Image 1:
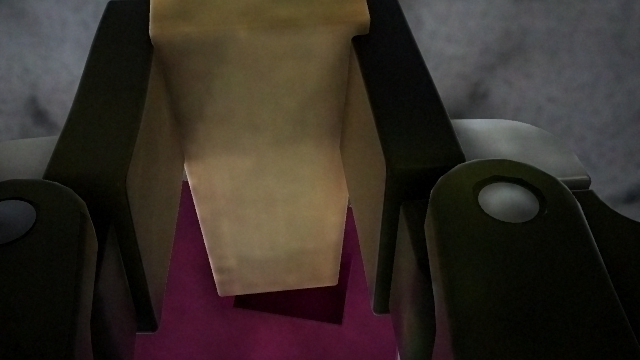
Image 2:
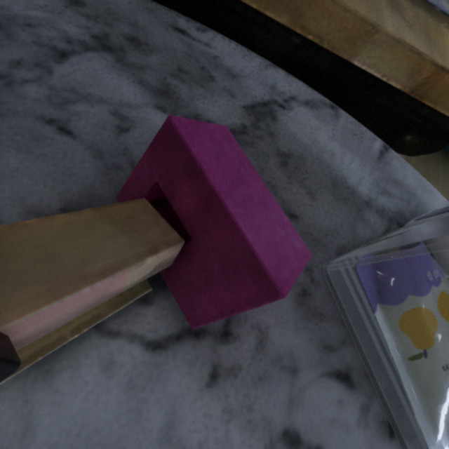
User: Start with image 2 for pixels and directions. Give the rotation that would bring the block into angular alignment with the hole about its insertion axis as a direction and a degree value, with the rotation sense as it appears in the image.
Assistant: clockwise 16 deg
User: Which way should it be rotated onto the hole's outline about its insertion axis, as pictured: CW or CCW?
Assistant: CW
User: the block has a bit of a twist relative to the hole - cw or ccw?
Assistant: ccw
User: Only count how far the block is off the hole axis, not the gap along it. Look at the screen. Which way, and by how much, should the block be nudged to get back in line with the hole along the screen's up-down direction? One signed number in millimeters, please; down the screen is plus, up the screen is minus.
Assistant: -3.5 mm
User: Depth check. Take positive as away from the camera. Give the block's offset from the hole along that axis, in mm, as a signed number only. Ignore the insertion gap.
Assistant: +1.5
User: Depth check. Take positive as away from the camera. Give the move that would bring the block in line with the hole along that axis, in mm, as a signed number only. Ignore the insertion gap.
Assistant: -1.5
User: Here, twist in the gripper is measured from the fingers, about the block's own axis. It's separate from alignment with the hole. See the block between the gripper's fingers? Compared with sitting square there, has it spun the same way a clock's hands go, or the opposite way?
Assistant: It has spun the opposite way to a clock's hands, by 2°.
